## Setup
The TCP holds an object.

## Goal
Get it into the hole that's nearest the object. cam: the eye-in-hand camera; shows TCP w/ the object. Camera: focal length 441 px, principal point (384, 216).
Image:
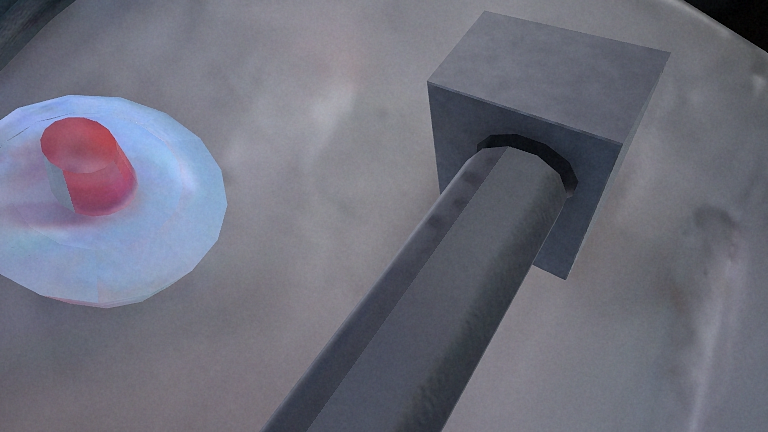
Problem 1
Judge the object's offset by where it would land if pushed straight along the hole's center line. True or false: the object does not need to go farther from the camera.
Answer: False
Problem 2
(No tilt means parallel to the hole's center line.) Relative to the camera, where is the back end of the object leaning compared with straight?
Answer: Toward the camera
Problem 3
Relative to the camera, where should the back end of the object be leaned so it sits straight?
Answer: Away from the camera
